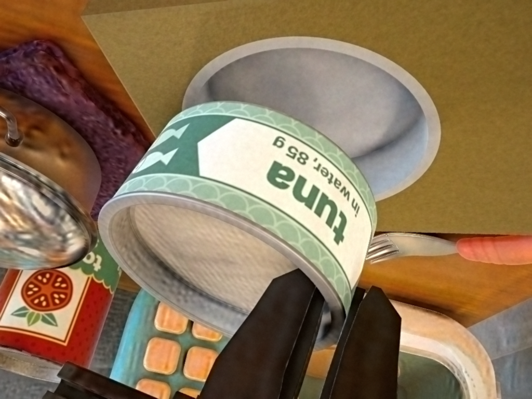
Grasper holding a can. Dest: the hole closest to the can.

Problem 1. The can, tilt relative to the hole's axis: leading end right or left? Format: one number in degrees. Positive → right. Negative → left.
+13.1
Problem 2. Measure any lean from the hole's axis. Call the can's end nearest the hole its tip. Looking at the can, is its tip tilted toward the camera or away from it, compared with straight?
away
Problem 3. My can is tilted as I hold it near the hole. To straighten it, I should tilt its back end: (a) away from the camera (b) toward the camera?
a
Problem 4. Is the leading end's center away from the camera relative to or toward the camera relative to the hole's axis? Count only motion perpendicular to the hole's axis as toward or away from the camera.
away
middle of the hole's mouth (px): [306, 139]
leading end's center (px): [264, 190]
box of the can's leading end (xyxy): [162, 99, 378, 259]
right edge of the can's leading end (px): [374, 231]
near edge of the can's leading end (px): [277, 108]
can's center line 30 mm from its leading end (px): [219, 279]
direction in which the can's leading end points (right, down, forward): [0.38, -0.74, 0.56]
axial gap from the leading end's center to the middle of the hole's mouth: 18 mm
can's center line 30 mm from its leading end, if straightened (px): [245, 289]
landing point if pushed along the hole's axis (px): [275, 139]
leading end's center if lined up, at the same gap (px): [298, 191]
